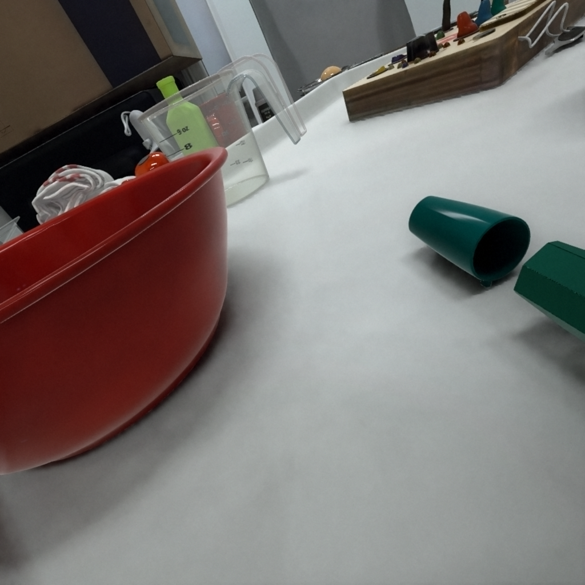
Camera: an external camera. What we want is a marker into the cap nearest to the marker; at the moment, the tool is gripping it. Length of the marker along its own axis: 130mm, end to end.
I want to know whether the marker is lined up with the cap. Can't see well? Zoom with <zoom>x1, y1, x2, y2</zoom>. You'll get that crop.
<zoom>380, 150, 580, 350</zoom>
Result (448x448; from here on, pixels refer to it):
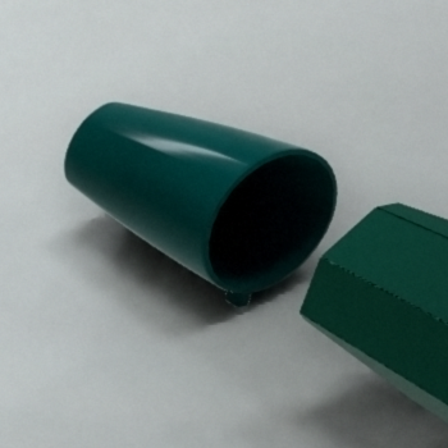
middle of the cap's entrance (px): (269, 224)
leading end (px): (372, 272)
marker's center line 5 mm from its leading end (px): (422, 298)
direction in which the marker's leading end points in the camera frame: [-0.26, -0.51, 0.82]
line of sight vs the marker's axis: 59.3°
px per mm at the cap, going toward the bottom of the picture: 9.1
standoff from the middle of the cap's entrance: 17.6 mm
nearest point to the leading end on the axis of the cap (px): (408, 288)
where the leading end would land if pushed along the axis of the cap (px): (236, 210)
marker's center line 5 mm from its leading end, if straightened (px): (422, 295)

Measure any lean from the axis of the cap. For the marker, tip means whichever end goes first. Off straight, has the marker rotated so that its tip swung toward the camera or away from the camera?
Toward the camera

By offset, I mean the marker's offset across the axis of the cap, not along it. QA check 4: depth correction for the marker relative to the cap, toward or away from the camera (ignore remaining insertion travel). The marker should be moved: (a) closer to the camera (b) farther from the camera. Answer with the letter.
b

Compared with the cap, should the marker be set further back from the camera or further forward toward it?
Further back

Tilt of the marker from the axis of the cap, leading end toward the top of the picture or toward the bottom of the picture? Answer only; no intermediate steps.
up

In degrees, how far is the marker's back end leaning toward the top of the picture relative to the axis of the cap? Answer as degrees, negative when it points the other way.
-2.4
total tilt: 3.6°
